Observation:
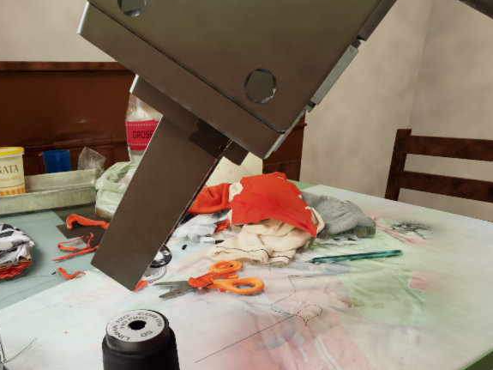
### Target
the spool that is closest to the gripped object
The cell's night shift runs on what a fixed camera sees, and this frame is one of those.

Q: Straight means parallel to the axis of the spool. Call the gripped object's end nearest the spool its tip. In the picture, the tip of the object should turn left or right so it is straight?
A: right

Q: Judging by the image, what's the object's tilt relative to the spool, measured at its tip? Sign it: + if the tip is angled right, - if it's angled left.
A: -15°

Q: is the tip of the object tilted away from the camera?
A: yes

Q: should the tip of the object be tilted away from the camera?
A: no

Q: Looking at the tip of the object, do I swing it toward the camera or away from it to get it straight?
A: Toward

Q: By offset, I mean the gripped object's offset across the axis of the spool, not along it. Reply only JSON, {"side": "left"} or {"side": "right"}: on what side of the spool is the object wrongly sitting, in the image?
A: {"side": "right"}

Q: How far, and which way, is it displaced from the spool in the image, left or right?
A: 6.2 mm right

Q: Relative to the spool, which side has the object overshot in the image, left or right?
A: Right

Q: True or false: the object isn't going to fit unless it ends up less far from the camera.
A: True

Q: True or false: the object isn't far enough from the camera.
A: False
